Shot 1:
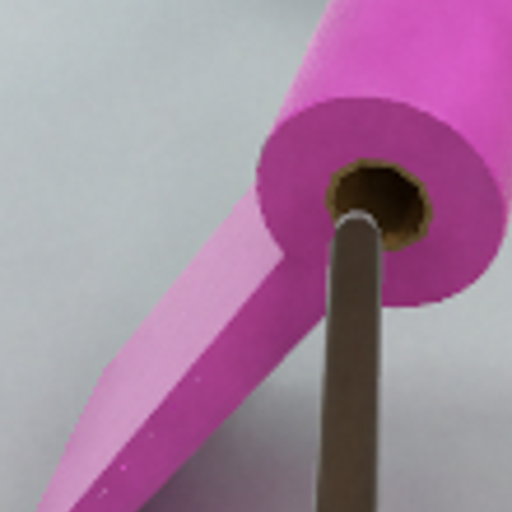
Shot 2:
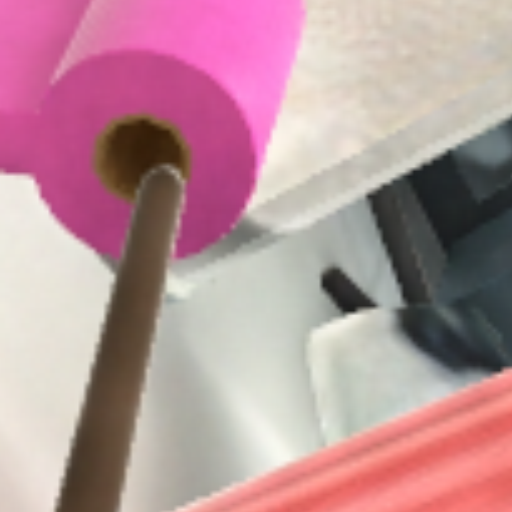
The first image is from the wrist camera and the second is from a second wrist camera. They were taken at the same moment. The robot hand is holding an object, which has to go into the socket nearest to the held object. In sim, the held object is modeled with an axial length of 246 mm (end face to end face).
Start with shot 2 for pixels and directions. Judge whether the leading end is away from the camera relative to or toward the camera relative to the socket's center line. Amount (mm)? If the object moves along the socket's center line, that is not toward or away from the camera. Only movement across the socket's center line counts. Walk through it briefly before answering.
Shot 2: leading end at [164, 179], socket at [142, 159]
Shot 1: leading end at [357, 226], socket at [379, 205]
Let g be the gap along the axis, d the offset away from shot 2's camera, and s the offset to the right in shot 2
s ≈ 2.5 mm
In shot 2 it looks 0.8 mm out along the axis: 0.43 g + 0.9 d - 0.01 s = 0.8
In shot 1 it looks 2.1 mm out along the axis: 0.62 g + 0.43 d - 0.66 s = 2.1
Solving: g = 8.1 mm, d = -3.0 mm
Final answer: toward, 3.0 mm
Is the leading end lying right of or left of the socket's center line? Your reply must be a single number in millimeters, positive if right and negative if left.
2.5
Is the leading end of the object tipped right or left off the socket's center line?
left
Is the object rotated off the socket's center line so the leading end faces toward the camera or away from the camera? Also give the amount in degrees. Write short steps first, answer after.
Leading end at [164, 179]
30 mm back along its center line: [112, 404]
If it were straight, that would be at [105, 332]
The difference has a component of 69.3 px away from the camera
At about 10.79 px/mm, that's 69.3 / 10.79 = 6.4 mm
Its back end leans asin(6.4 / 30) = 12° that way, so its leading end points toward the camera
Final answer: toward, 12 degrees
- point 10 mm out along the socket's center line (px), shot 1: [350, 278]
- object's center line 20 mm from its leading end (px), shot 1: [349, 410]
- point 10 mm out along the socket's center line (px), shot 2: [123, 204]
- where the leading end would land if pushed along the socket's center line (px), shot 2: [178, 143]
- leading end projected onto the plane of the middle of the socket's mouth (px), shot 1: [380, 167]
